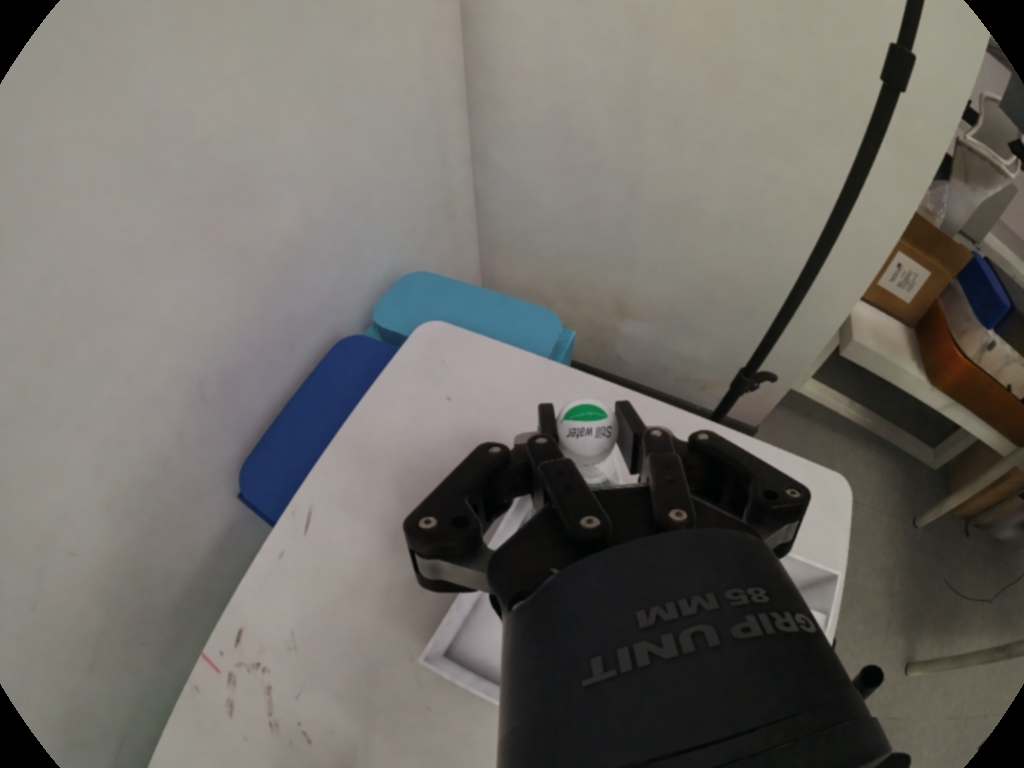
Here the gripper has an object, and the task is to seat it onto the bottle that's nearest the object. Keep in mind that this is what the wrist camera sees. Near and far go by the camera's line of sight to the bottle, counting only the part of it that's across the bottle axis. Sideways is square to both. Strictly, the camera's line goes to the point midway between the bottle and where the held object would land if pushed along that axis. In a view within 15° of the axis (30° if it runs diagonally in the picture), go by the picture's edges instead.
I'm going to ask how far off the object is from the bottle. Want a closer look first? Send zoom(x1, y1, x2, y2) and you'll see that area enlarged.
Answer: zoom(520, 350, 650, 480)
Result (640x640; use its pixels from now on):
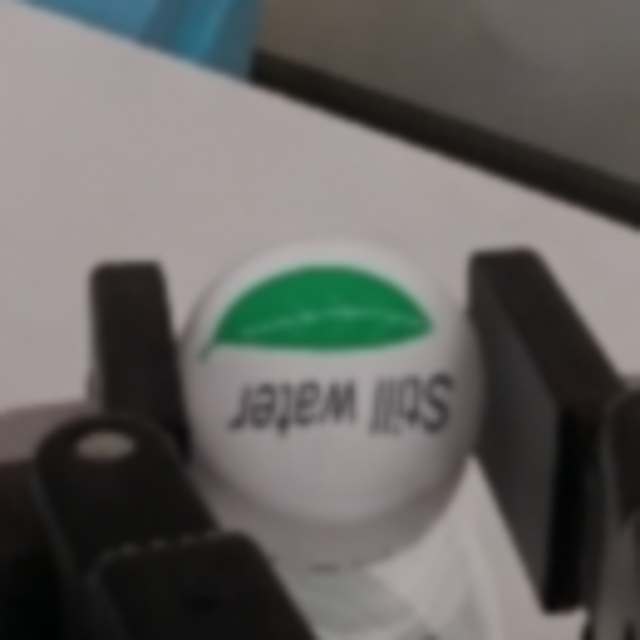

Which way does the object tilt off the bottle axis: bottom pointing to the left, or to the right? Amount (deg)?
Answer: 0°

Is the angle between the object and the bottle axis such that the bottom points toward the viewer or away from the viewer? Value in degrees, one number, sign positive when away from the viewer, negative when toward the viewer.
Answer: 6

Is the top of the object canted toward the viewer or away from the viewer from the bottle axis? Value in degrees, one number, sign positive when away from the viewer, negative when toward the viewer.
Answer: -6
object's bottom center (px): [316, 429]
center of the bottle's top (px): [368, 463]
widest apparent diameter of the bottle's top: 235 px
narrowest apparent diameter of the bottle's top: 209 px
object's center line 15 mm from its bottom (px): [331, 375]
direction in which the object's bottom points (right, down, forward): [0.06, 0.48, 0.88]
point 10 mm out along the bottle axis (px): [384, 421]
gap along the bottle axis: 4.2 mm
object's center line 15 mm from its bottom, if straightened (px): [336, 362]
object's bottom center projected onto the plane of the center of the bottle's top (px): [310, 447]
